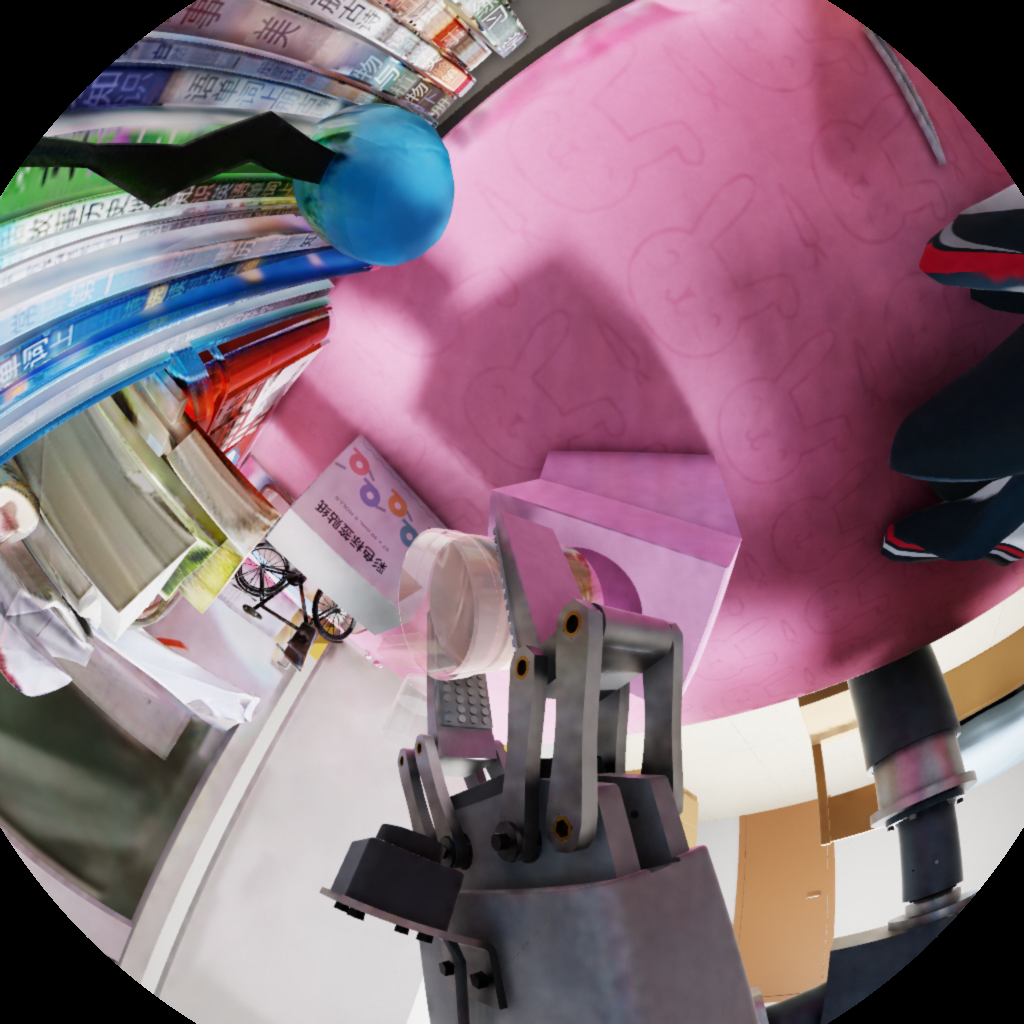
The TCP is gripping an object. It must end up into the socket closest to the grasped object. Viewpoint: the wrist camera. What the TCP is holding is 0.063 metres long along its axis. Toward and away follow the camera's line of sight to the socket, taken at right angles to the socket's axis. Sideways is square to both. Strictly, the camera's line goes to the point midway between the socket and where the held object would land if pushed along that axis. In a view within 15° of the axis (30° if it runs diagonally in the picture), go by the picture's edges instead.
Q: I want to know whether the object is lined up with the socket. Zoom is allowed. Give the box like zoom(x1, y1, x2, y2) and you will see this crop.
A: zoom(400, 390, 790, 780)
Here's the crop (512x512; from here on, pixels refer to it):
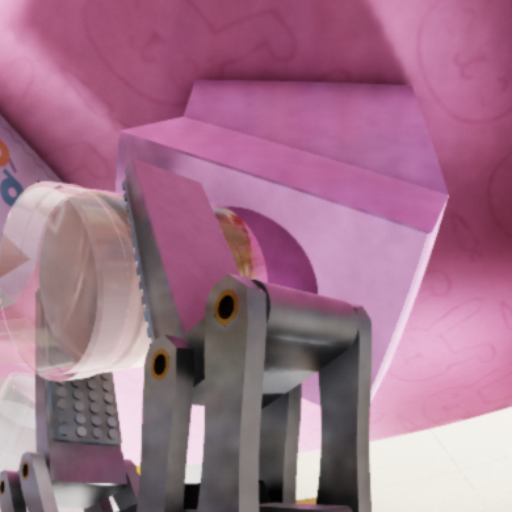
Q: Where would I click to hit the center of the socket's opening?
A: (241, 279)
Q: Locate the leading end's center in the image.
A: (205, 277)
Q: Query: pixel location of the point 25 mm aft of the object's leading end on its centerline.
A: (148, 279)
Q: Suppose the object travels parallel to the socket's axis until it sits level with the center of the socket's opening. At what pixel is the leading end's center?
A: (222, 265)
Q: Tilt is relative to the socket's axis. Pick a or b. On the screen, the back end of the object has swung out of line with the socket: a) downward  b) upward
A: b
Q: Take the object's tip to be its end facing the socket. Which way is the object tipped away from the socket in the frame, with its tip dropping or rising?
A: dropping
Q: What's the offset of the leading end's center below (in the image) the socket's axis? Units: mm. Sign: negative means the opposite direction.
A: -8
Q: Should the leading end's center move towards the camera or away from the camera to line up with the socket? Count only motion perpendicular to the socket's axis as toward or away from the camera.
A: Towards
